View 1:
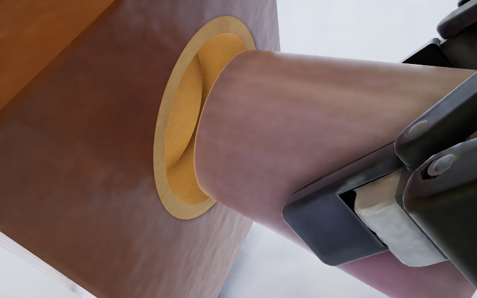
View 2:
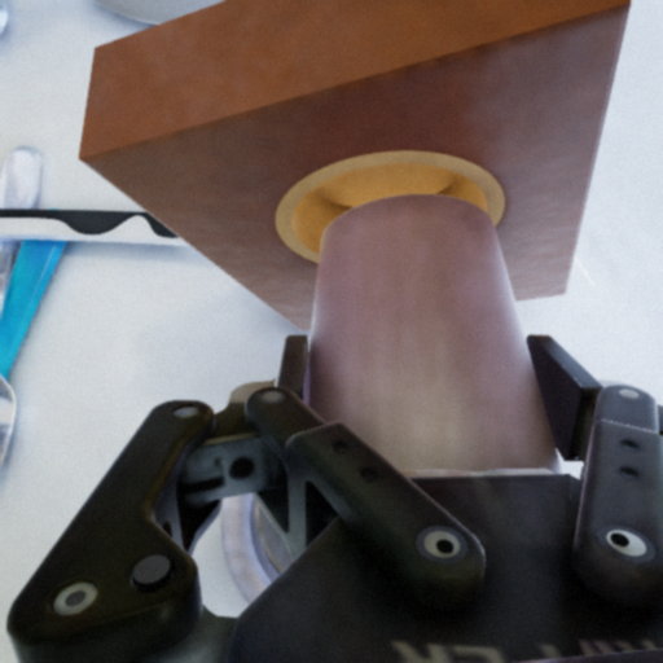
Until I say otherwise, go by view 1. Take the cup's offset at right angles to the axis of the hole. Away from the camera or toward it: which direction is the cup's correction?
Toward the camera.

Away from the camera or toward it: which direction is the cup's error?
Away from the camera.

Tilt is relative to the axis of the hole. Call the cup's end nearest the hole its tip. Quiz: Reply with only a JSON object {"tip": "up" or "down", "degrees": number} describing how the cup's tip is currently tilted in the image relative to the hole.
{"tip": "up", "degrees": 2}

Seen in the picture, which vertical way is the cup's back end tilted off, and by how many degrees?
Down, 2°

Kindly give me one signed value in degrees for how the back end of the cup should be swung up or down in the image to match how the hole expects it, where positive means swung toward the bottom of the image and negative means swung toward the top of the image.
-2°

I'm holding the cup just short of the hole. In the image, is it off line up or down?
up

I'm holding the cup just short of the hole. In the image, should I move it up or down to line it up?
down

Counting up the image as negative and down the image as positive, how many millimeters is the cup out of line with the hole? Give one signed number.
-0.9 mm
